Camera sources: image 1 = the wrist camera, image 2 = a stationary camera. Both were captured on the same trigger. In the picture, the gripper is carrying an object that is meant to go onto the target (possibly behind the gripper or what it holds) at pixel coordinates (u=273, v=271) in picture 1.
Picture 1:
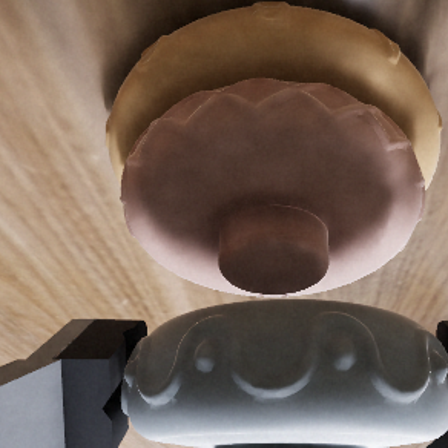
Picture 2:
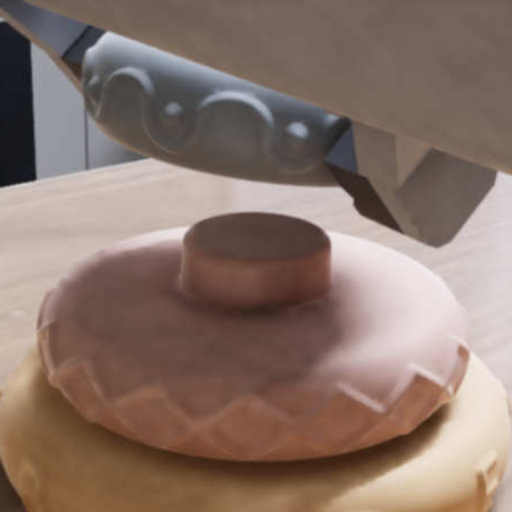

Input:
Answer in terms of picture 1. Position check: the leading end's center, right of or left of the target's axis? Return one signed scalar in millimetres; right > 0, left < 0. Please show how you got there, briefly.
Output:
Leading end at (289, 339), target at (273, 271)
Gap along the axis ≈ 14.4 mm
Pushed straight on, it lands at (287, 275)
Its miss has a component of 13.7 px right
Scale that way ≈ 4.31 px/mm
Offset = 13.7 / 4.31 = 3.2 mm
Final answer: +3.2
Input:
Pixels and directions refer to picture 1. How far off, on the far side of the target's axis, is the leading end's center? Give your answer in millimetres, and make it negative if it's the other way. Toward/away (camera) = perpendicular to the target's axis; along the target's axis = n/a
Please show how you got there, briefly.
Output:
Picture 1: leading end at (289, 339), target at (273, 271)
Picture 2: leading end at (256, 147), target at (257, 233)
Let g be the gap along the axis, d the offset away from picture 1's camera, and s the offset to the right in picture 1
s ≈ 3.2 mm
In picture 1 it looks 13.5 mm out along the axis: 0.87 g + 0.49 d - 0.01 s = 13.5
In picture 2 it looks -0.6 mm across the axis (right is positive): 0.77 d - 0.64 s = -0.6
Solving: g = 14.5 mm, d = 1.9 mm
Final answer: +1.9
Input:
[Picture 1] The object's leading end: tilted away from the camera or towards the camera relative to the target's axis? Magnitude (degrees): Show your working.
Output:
If it were straight, the object would be seen about 69° from end-on
It's seen about 76° from end-on
Its back end leans 76 - 69 = 7° away from the camera, so its leading end points towards the camera
Final answer: 7° towards
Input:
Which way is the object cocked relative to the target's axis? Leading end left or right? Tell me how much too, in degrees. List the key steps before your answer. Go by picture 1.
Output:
Leading end at (289, 339)
10 mm back along its center line: (290, 395)
If it were straight, that would be at (290, 393)
The difference has a component of 0.8 px left
At about 5.25 px/mm, that's 0.8 / 5.25 = 0.2 mm
Its back end leans asin(0.2 / 10) = 1° that way, so its leading end points right
Final answer: 1° right
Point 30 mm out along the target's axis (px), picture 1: (274, 426)
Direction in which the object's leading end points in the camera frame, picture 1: [0.00, -0.78, 0.63]
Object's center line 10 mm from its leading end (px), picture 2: (264, 89)
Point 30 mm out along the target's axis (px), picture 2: (262, 61)
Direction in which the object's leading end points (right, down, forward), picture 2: [-0.14, 0.93, 0.34]
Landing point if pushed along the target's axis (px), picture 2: (254, 226)
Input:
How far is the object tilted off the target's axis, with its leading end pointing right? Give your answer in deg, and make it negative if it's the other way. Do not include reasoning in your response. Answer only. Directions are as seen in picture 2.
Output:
-6
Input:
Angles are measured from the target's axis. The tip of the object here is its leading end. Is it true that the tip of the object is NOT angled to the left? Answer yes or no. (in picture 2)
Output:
no
